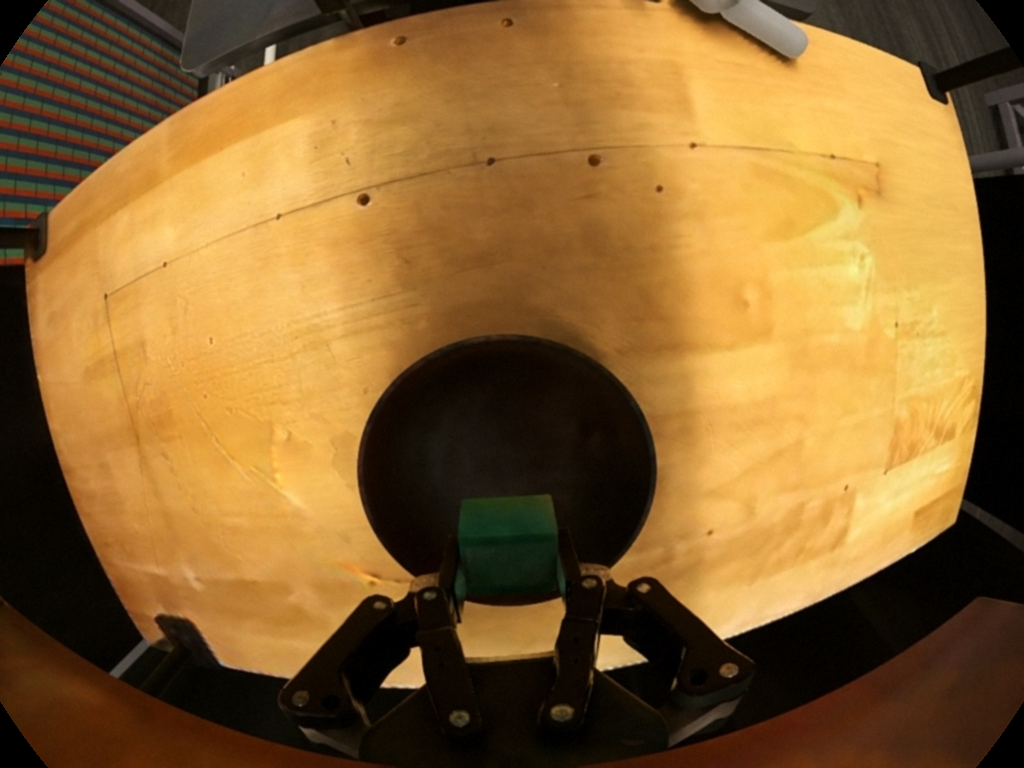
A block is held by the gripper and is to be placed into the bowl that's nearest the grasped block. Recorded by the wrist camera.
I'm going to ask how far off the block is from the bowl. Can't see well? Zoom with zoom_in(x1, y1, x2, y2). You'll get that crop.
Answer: zoom_in(160, 188, 740, 768)
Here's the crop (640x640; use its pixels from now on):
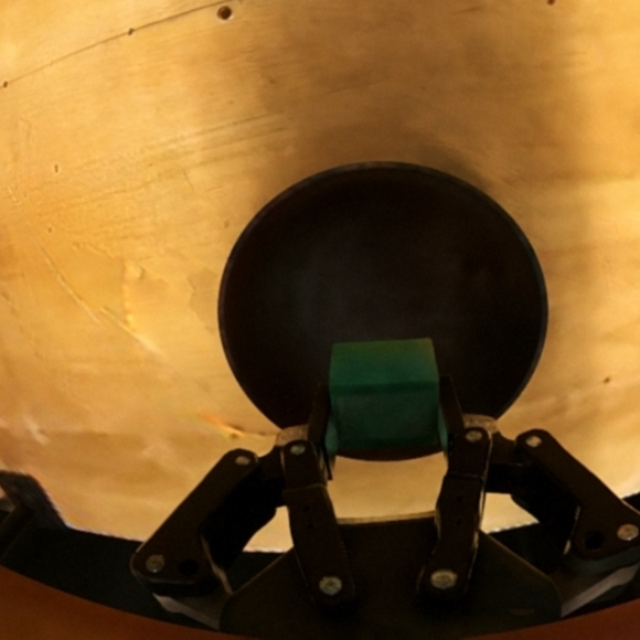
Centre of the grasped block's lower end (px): [384, 374]
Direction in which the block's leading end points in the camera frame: [-0.04, -0.35, 0.94]
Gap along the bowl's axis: 36 mm
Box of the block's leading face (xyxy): [332, 336, 431, 407]
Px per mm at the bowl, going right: 2.0
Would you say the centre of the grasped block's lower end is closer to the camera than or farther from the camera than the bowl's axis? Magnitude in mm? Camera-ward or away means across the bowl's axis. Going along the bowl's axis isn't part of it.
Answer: 1 mm farther
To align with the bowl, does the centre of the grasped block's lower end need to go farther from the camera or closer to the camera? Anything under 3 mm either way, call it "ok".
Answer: ok
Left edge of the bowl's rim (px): [223, 328]
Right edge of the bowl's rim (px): [542, 332]
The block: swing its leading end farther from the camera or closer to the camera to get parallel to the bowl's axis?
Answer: Farther
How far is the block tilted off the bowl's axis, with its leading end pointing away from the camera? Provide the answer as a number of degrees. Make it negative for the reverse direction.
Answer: -9
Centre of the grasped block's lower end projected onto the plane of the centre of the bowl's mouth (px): [384, 336]
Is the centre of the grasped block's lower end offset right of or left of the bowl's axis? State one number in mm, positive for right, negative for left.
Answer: +1
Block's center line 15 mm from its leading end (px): [385, 398]
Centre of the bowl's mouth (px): [382, 335]
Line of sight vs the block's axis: 40 degrees
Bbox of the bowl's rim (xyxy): [223, 169, 542, 458]
